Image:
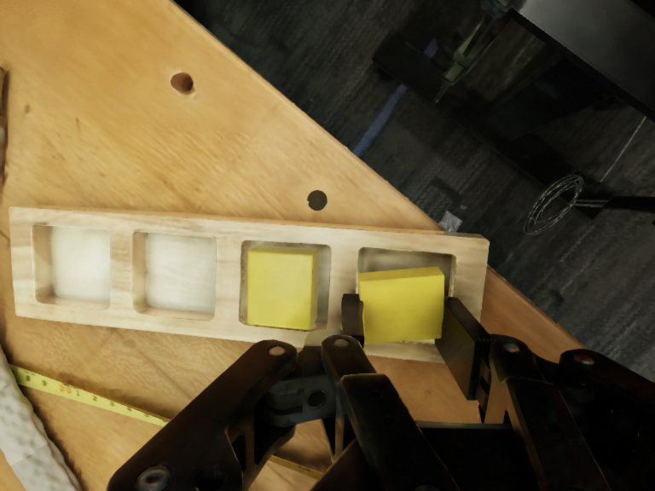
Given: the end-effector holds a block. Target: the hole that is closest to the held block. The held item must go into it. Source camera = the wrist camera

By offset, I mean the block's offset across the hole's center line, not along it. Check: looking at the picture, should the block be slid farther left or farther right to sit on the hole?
Farther right
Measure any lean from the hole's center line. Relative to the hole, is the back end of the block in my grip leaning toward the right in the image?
Yes
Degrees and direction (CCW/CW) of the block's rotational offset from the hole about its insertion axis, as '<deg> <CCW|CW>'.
7.8 CCW
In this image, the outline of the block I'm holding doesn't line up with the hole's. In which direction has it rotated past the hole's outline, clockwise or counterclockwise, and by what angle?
Counterclockwise, 7.8°.
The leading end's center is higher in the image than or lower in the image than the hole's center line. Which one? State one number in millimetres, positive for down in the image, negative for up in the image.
0.5
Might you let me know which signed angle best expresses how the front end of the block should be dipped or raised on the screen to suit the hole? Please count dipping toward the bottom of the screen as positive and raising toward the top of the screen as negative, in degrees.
+7.7°
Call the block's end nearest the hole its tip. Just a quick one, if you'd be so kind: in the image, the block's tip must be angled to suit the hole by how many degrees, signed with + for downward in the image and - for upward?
+7.7°
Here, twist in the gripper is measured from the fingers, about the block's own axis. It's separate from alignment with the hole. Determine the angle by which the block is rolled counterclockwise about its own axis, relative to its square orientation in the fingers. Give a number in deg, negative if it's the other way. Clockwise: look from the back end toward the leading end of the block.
6.9
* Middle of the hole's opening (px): (403, 296)
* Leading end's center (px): (398, 299)
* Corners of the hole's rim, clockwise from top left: (358, 246), (457, 254), (447, 346), (352, 336)
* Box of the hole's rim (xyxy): [352, 246, 457, 346]
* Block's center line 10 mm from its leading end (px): (402, 310)
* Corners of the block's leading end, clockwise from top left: (355, 272), (437, 266), (438, 326), (360, 332)
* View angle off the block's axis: 24.6°
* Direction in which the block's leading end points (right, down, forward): [0.00, -0.27, 0.96]
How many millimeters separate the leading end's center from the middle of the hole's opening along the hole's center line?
Can't tell exactly when looking along the axis: roughly 0 to 15 mm. A side view would help.
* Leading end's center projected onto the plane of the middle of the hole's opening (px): (397, 297)
